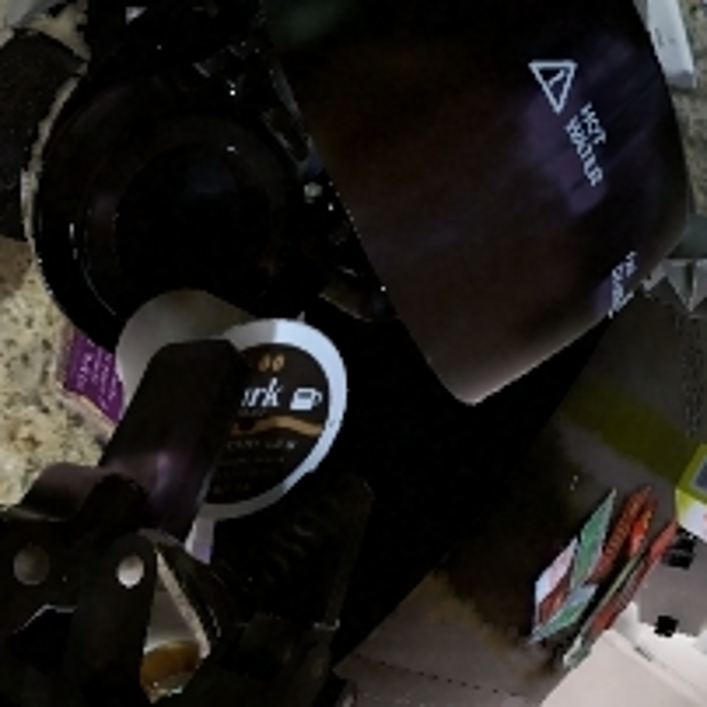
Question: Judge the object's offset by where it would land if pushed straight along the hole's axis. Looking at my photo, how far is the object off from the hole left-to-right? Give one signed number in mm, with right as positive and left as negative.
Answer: -6.6 mm
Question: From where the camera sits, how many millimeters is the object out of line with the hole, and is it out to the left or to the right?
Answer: 6.6 mm, to the left
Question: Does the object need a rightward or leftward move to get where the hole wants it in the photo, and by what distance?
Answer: Rightward, 6.6 mm
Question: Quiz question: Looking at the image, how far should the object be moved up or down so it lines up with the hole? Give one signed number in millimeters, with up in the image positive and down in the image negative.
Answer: +33.0 mm
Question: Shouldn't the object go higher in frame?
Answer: Yes
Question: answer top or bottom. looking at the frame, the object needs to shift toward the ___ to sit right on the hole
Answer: top
